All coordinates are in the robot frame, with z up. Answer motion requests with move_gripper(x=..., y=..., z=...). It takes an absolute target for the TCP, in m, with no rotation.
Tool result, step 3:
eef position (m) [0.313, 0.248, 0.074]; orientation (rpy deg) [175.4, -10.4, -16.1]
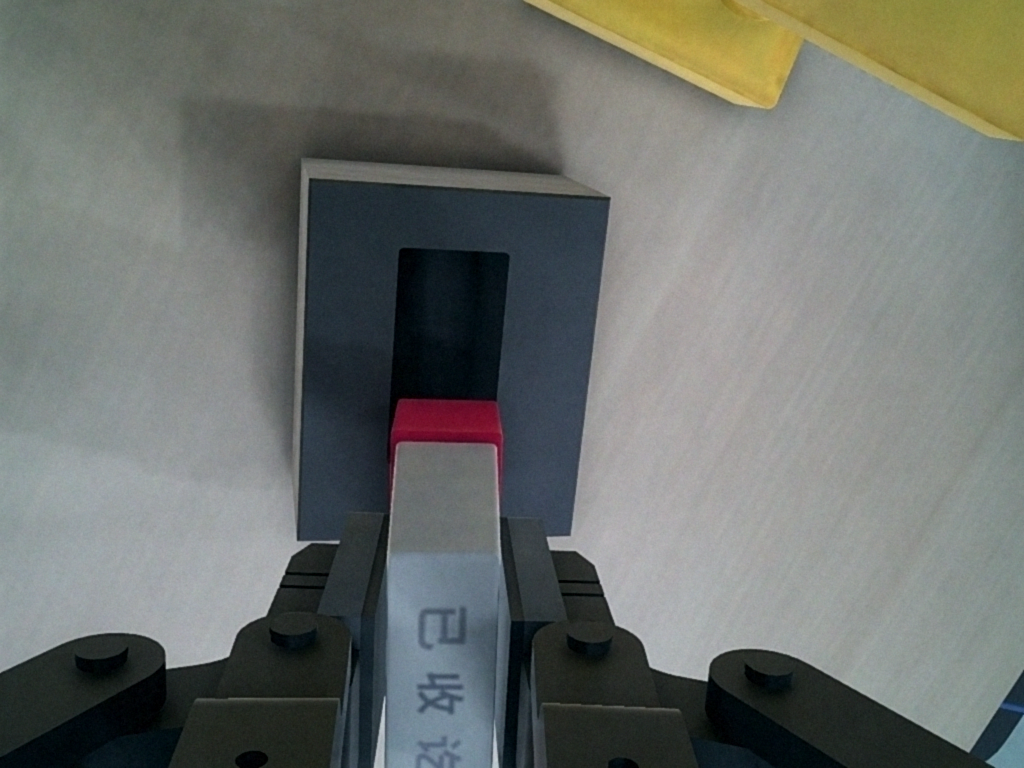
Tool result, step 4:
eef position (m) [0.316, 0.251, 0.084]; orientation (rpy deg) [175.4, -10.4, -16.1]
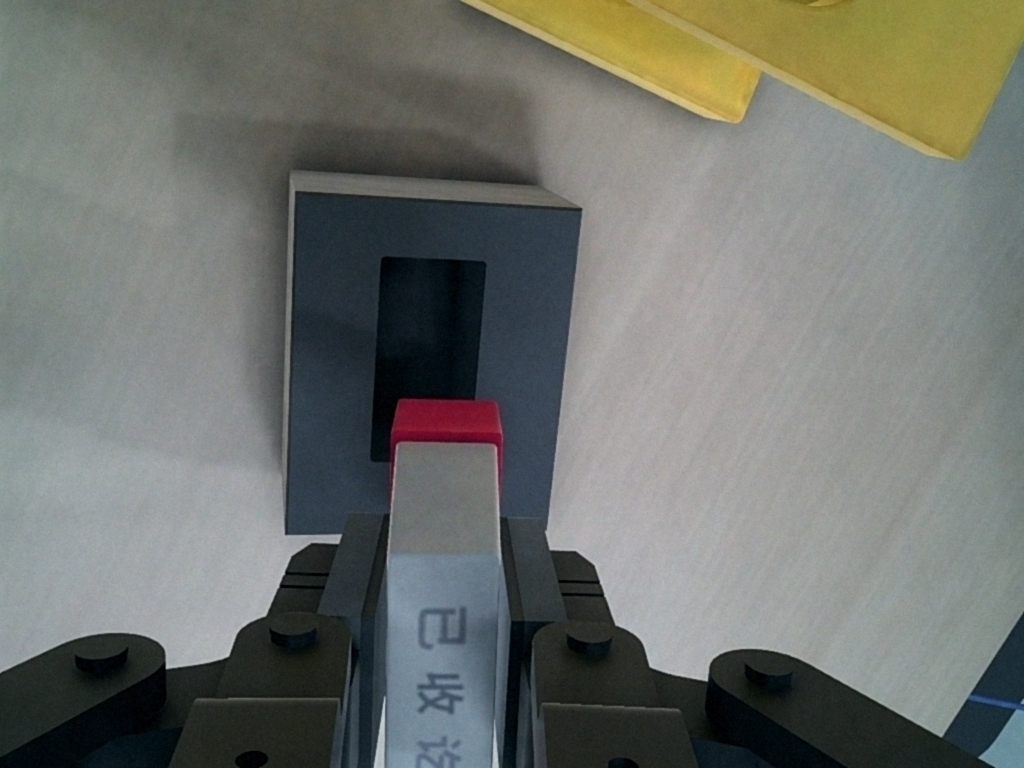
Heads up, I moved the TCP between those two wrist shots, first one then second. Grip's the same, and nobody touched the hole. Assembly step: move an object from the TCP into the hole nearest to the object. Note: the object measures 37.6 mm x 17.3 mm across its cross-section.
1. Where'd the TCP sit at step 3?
[0.313, 0.248, 0.074]
